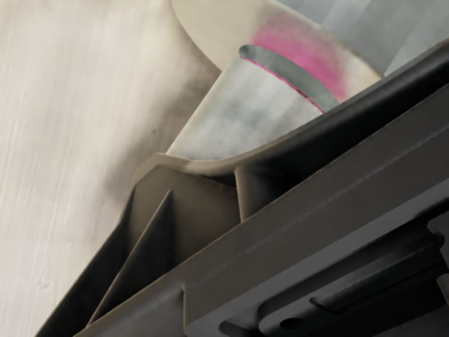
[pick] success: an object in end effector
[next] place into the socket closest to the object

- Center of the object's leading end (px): (283, 91)
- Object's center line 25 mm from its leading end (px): (242, 148)
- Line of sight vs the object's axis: 81°
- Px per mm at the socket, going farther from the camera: 0.8
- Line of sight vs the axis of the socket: 73°
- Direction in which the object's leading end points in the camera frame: [0.58, -0.81, -0.06]
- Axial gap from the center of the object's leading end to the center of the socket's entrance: 5 mm
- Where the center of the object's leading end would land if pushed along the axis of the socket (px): (290, 80)
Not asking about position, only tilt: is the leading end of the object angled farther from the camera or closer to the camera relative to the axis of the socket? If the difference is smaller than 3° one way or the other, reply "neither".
Closer
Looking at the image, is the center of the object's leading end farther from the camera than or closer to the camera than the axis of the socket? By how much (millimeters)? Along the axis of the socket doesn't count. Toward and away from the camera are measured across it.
Closer, 4 mm
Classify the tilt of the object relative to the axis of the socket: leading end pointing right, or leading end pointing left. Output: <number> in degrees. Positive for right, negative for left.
1
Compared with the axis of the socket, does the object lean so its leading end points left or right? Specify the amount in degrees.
Right, 1°
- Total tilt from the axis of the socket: 6°
